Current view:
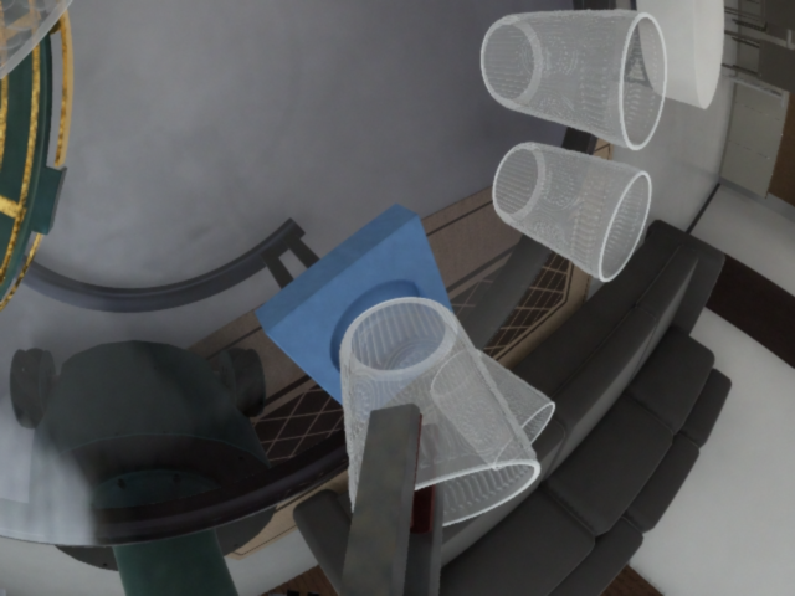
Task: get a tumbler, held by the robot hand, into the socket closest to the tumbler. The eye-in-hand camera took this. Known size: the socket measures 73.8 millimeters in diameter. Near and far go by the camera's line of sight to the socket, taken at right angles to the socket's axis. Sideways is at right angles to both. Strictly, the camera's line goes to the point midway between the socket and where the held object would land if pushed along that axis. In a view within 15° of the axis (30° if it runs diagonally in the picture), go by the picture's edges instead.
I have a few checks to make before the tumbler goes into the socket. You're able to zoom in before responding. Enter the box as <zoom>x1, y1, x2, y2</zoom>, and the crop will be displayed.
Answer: <zoom>210, 116, 690, 596</zoom>
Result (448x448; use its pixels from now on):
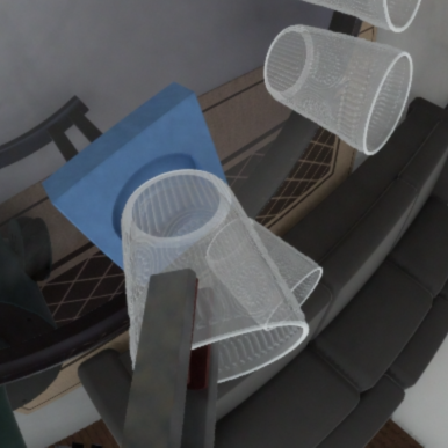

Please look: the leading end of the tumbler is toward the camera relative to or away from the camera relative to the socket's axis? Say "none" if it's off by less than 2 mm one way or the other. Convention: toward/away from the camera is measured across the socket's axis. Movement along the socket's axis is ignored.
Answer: Toward

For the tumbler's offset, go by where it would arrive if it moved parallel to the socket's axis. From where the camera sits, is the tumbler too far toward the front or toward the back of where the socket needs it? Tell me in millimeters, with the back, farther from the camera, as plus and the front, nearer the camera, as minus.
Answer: -10.8 mm

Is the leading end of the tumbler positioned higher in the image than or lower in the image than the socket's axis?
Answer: Higher

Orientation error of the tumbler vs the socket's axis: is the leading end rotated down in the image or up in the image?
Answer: Up

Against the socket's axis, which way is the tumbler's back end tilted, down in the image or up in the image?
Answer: Down

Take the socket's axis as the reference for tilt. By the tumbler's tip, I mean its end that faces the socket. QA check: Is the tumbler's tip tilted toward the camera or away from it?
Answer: The tip is tilted 8° away from the camera.

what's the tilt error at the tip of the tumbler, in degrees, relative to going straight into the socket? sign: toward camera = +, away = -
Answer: -8°

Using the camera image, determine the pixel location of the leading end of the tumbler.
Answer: [176, 208]

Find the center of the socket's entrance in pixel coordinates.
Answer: [162, 202]

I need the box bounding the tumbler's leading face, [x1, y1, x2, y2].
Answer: [124, 167, 227, 242]

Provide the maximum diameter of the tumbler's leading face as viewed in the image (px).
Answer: 106 px

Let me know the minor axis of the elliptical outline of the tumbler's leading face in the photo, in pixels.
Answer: 70 px

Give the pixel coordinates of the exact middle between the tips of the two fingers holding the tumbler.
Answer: [186, 285]

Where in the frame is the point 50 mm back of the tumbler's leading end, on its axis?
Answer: [198, 278]

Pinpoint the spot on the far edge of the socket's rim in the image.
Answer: [185, 224]

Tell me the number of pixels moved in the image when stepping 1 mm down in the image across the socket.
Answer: 1.5

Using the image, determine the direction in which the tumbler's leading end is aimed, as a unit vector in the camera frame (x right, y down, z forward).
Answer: [-0.22, -0.63, 0.74]

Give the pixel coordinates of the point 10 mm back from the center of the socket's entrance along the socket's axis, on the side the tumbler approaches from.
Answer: [170, 211]

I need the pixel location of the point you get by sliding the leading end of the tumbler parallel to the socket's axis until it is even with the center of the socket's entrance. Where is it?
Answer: [158, 191]

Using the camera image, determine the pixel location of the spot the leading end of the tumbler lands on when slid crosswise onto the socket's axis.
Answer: [180, 220]
